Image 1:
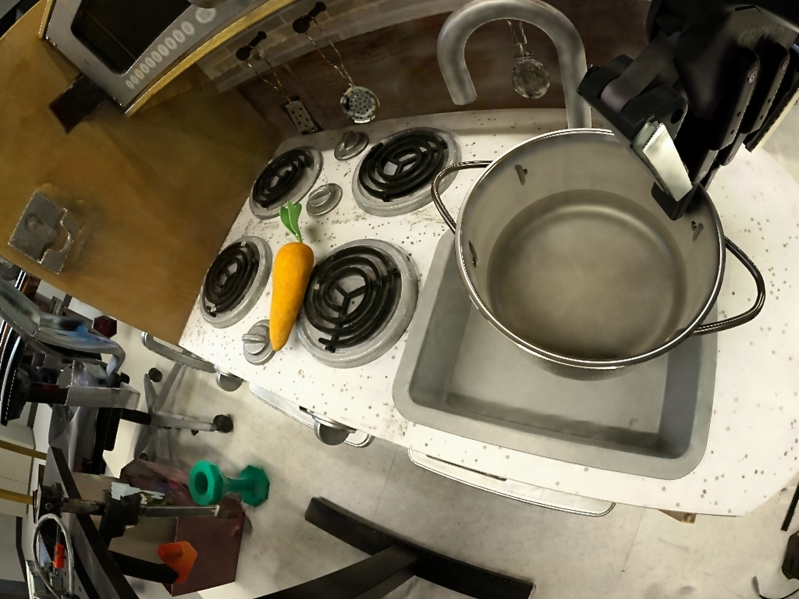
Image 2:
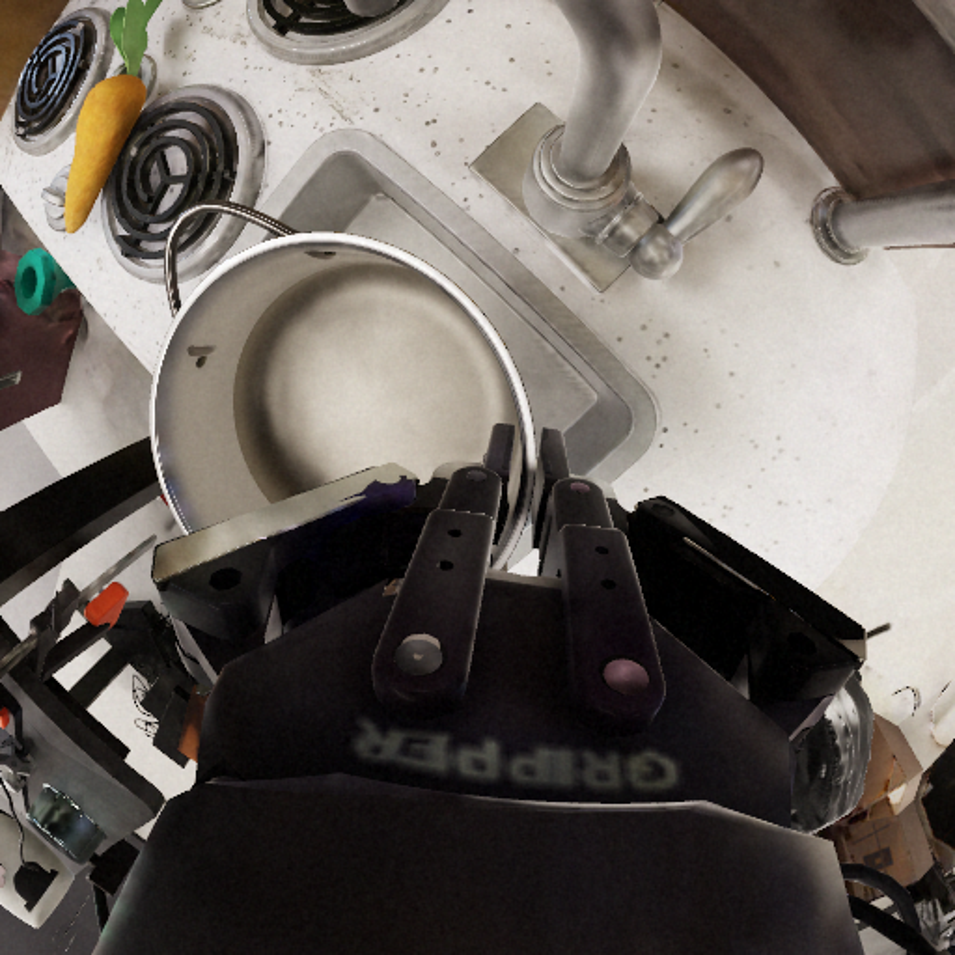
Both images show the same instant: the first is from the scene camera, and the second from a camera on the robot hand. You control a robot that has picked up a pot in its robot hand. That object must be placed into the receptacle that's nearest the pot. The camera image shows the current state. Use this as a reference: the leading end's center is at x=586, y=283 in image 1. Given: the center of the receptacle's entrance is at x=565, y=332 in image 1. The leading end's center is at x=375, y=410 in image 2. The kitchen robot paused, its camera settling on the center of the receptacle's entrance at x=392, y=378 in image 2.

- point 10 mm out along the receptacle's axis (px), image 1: x=565, y=328
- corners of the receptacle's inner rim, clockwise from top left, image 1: x=455, y=233, x=701, y=261, x=687, y=462, x=403, y=400
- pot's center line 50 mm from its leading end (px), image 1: x=590, y=236
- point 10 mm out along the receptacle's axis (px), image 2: x=386, y=382
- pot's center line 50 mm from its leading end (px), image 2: x=326, y=446
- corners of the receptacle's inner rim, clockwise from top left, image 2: x=341, y=141, x=643, y=423, x=447, y=594, x=190, y=353
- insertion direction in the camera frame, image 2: [0.12, -0.35, 0.93]
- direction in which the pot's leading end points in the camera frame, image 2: [0.12, -0.34, 0.93]
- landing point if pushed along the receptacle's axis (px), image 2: x=416, y=381
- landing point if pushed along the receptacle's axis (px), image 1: x=580, y=324
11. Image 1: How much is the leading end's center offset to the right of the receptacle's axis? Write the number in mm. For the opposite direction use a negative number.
+11
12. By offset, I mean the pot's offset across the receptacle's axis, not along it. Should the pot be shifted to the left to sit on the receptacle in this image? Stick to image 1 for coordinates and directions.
Yes
